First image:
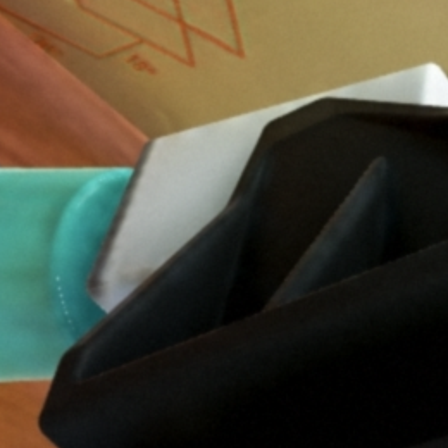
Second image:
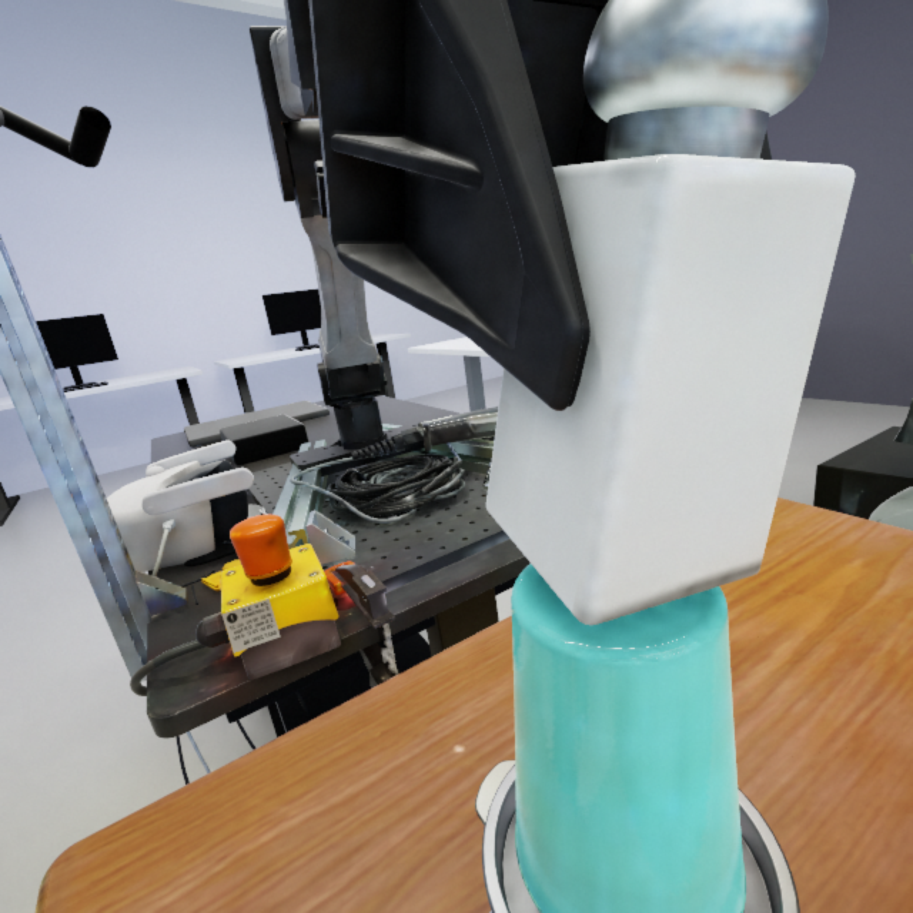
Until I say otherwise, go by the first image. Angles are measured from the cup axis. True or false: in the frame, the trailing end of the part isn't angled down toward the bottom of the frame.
True
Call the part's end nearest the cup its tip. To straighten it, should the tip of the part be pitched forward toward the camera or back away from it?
The tip should be pitched back away from the camera.
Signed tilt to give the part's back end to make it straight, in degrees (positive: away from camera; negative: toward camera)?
-3°
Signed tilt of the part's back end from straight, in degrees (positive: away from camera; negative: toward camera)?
+3°
